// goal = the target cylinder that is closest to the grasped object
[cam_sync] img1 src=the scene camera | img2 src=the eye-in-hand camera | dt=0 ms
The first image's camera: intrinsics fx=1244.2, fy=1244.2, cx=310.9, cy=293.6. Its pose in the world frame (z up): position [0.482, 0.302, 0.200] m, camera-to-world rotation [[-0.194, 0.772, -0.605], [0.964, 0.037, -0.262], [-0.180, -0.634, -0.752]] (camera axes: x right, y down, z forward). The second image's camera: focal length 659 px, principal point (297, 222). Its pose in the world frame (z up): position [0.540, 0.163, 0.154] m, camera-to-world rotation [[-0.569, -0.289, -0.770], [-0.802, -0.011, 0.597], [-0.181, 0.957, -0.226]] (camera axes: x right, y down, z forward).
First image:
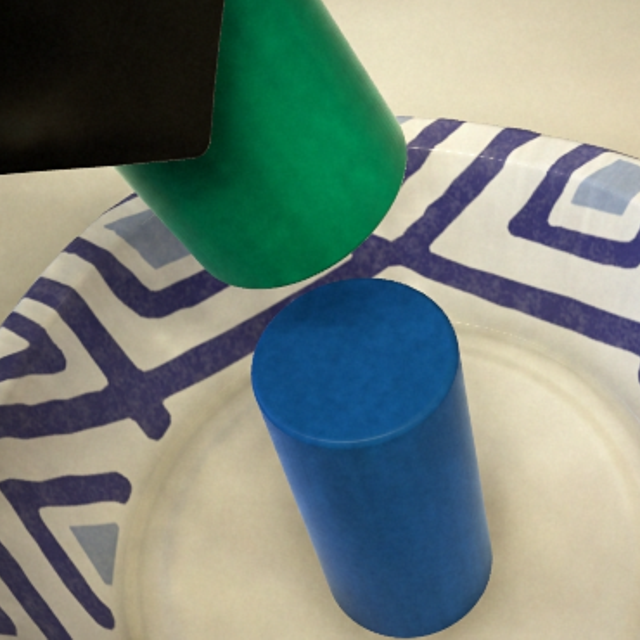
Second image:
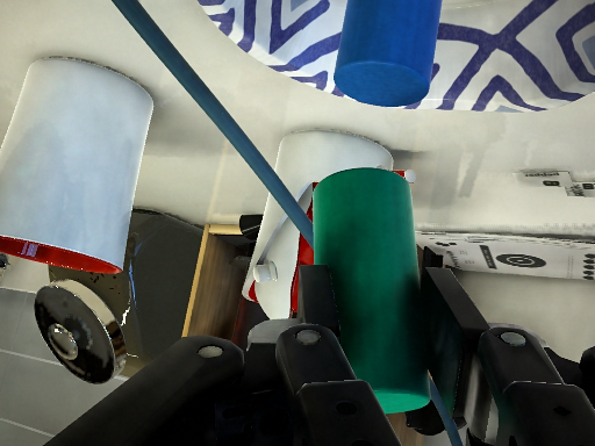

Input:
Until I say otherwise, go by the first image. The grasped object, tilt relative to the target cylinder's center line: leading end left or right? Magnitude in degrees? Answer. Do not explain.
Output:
Right, 17°
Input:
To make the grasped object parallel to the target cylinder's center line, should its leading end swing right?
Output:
No
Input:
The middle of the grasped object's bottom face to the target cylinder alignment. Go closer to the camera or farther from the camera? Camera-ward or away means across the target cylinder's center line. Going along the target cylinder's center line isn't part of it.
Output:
Farther
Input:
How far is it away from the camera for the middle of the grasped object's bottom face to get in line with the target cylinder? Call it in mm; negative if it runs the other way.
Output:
1.4
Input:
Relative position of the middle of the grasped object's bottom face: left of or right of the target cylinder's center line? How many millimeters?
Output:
Left, 1.3 mm
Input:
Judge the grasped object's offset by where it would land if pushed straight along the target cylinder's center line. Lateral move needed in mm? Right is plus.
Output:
1.3 mm
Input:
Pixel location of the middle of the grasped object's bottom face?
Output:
(299, 193)
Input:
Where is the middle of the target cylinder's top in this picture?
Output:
(352, 354)
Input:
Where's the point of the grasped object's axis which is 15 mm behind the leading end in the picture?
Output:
(235, 108)
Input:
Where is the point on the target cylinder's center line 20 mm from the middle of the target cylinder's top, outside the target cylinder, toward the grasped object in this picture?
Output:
(327, 260)
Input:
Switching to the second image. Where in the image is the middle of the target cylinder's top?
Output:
(380, 87)
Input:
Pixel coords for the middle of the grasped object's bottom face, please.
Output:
(361, 191)
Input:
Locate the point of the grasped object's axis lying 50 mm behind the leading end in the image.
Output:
(371, 362)
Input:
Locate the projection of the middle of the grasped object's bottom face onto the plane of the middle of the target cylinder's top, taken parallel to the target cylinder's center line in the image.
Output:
(379, 84)
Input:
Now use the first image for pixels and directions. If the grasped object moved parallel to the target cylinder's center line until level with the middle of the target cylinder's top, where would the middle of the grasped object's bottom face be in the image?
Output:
(345, 364)
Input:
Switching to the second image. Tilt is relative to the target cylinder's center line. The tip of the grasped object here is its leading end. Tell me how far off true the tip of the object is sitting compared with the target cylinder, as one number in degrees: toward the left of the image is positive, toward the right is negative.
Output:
11°
